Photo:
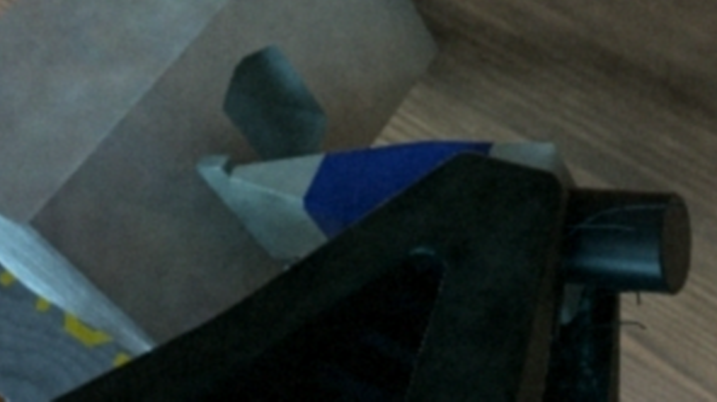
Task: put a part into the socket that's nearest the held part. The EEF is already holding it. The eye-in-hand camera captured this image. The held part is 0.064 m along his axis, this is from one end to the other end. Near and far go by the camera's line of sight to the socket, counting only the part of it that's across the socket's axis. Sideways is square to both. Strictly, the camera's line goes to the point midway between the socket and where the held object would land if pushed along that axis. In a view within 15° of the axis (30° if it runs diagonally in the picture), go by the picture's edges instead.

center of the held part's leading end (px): [238, 208]
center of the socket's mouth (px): [278, 113]
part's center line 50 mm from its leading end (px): [559, 233]
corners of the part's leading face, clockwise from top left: [202, 153], [279, 244], [272, 258], [193, 167]
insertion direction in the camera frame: [-0.75, -0.08, 0.65]
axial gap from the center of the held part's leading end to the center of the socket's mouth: 2 mm
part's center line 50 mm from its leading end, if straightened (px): [523, 318]
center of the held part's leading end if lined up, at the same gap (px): [288, 116]
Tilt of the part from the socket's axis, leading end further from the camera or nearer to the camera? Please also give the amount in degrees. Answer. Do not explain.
nearer, 5.4 degrees
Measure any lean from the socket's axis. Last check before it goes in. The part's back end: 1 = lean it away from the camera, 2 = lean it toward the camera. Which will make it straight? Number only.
2
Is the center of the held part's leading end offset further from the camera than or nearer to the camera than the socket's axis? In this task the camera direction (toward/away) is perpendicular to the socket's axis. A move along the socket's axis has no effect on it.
nearer
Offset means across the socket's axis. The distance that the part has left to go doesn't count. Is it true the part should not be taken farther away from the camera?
No
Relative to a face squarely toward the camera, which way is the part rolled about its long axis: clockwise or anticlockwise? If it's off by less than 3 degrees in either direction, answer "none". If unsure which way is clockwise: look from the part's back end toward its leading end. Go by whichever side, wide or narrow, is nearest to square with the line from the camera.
clockwise
